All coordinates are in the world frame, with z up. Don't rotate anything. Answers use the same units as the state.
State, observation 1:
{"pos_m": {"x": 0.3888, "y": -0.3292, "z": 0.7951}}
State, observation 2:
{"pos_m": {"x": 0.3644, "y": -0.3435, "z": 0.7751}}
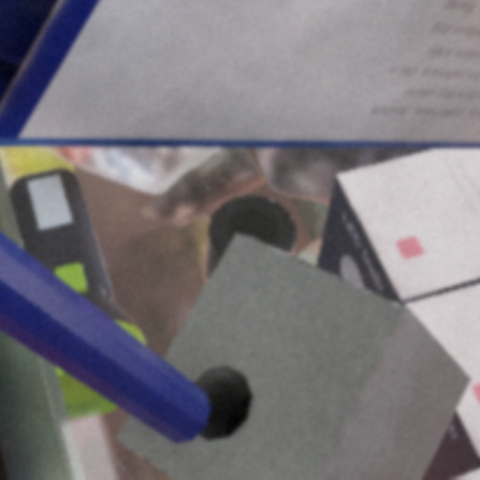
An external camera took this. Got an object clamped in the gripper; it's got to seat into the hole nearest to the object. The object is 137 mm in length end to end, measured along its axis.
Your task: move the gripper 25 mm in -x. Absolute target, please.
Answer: {"x": 0.3394, "y": -0.3435, "z": 0.7751}
